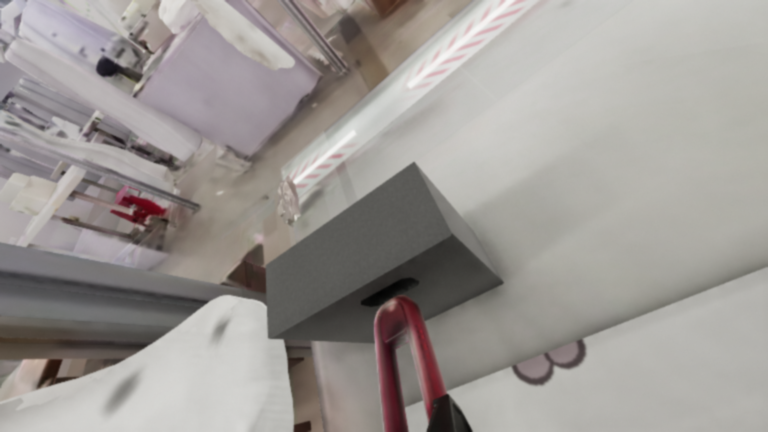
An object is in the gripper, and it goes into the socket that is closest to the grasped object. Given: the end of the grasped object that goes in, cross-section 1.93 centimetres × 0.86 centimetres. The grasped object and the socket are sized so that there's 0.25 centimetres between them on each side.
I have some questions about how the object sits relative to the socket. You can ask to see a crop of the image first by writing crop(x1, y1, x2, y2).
crop(300, 222, 510, 432)
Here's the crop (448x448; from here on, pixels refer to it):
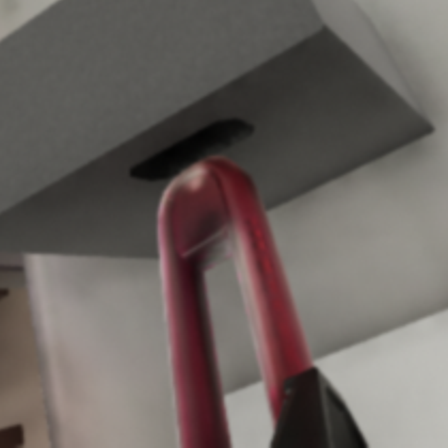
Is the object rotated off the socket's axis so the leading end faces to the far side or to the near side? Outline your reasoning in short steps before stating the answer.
If it were straight, the object would be seen about 72° from end-on
It's seen about 53° from end-on
Its tail end leans 72 - 53 = 19° to the near side, so its leading end points to the far side
Answer: far side
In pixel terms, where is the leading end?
(200, 169)
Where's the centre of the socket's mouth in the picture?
(191, 151)
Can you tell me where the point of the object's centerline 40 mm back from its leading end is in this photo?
(249, 429)
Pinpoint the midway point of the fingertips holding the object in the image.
(242, 419)
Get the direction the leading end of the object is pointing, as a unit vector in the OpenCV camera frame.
[-0.13, -0.57, 0.81]
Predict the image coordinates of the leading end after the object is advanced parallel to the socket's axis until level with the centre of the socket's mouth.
(194, 150)
